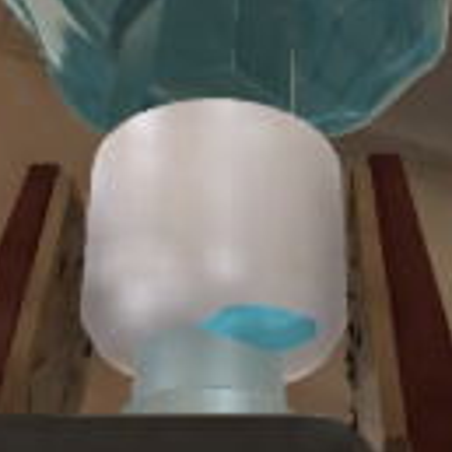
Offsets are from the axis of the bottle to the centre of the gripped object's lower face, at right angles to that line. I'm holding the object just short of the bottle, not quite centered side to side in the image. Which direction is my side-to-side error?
Rightward.
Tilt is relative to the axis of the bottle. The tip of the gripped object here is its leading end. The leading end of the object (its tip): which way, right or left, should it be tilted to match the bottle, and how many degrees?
Right, 3°
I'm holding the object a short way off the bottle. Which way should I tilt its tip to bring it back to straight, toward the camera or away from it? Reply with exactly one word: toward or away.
away
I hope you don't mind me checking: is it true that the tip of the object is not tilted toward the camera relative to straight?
No
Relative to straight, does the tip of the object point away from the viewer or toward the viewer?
toward
